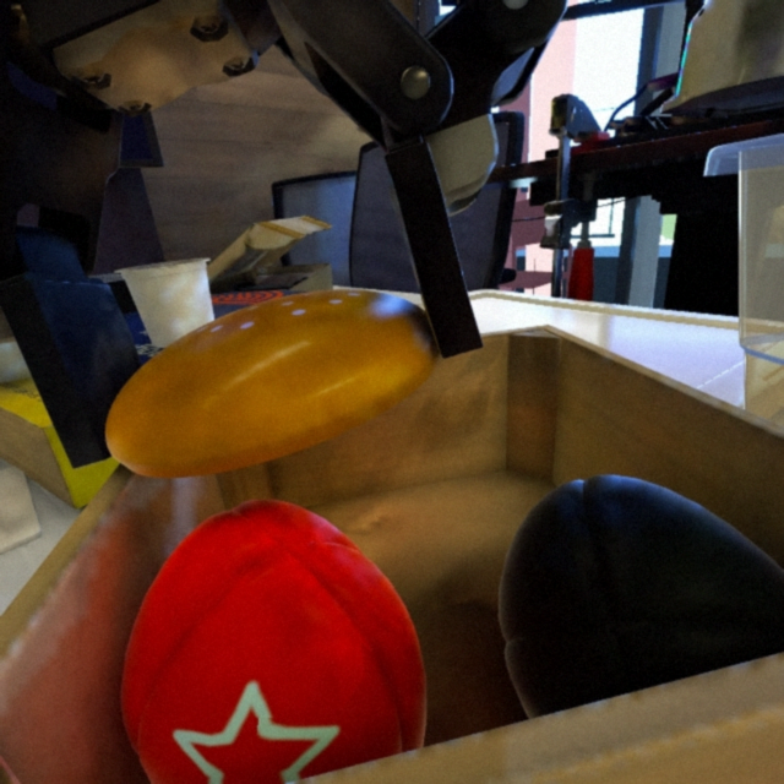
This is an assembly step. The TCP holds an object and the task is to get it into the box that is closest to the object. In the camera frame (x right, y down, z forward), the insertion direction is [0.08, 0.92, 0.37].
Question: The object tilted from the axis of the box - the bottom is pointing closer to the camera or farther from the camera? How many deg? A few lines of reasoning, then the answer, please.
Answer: Bottom at (290, 391)
20 mm back along its center line: (259, 305)
If it were straight, that would be at (274, 303)
The difference has a component of 0.7 px farther from the camera
At about 1.08 px/mm, that's 0.7 / 1.08 = 0.6 mm
Its back end leans asin(0.6 / 20) = 2° that way, so its bottom points closer to the camera
Answer: 2 degrees closer
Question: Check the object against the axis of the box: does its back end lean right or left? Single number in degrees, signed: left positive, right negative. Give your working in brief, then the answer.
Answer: Bottom at (290, 391)
20 mm back along its center line: (259, 305)
If it were straight, that would be at (274, 303)
The difference has a component of 16.4 px left
At about 4.83 px/mm, that's 16.4 / 4.83 = 3.4 mm
Its back end leans asin(3.4 / 20) = 10° that way, so its bottom points right
Answer: 10
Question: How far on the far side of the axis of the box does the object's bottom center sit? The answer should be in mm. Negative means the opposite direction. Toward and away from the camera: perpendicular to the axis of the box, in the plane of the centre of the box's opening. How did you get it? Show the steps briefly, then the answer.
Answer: Bottom at (290, 391), box at (424, 426)
Gap along the axis ≈ 9.0 mm
Pushed straight in, it lands at (297, 426)
Its miss has a component of 16.2 px farther from the camera
Scale that way ≈ 1.92 px/mm
Offset = 16.2 / 1.92 = 8.4 mm
Answer: 8.4
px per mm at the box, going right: 4.4
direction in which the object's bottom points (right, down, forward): [0.25, 0.90, 0.35]
